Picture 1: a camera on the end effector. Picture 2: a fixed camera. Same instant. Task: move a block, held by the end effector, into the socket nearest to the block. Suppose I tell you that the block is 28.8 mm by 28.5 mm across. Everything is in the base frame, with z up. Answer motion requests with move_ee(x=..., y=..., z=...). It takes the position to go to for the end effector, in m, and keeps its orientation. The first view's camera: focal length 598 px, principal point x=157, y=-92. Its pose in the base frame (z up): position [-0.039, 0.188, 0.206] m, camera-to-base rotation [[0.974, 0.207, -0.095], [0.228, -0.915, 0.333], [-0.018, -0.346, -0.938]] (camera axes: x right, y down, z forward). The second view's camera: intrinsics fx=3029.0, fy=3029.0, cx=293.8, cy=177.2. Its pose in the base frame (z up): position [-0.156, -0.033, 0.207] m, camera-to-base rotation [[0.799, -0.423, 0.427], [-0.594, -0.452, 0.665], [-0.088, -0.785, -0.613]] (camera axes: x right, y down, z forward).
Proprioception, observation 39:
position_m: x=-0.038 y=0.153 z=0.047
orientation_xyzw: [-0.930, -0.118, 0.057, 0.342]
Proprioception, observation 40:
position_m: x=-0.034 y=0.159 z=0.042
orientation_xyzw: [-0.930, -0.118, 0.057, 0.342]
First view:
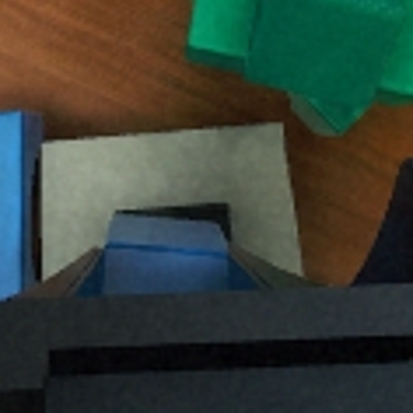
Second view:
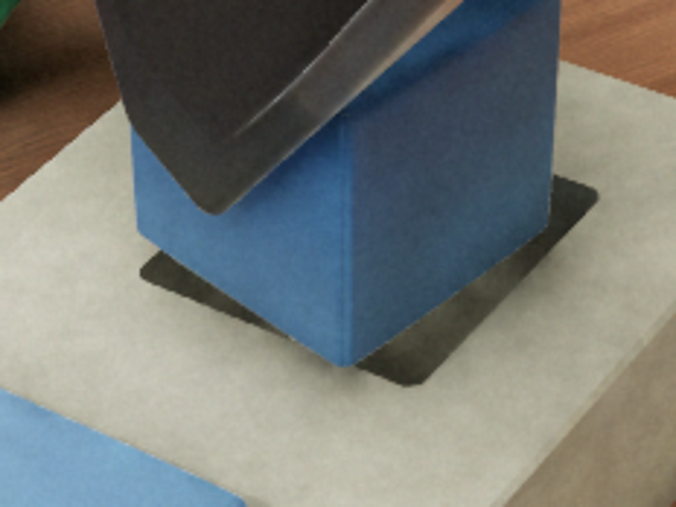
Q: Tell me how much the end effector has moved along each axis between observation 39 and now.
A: x=0.004 y=0.006 z=-0.005
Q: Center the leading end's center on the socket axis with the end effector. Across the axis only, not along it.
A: move_ee(x=-0.030, y=0.160, z=0.042)
